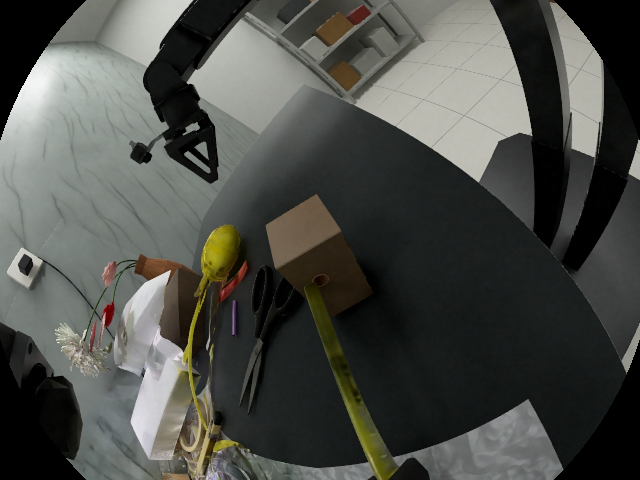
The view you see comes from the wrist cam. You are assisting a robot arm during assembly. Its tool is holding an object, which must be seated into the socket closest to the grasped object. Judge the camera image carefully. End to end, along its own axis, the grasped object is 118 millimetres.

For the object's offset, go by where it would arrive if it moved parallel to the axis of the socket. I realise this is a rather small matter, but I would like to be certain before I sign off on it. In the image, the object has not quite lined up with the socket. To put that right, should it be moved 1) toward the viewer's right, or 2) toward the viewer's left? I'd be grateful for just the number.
1

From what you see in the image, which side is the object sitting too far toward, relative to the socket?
The left

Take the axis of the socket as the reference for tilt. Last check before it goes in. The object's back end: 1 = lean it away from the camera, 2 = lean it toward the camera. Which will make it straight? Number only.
2

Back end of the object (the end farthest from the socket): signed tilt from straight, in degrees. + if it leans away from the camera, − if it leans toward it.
6°

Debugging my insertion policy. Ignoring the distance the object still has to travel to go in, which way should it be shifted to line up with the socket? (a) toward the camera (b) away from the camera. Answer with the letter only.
b

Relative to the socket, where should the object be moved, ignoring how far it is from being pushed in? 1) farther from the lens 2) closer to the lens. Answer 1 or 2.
1

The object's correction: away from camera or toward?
Away from the camera.
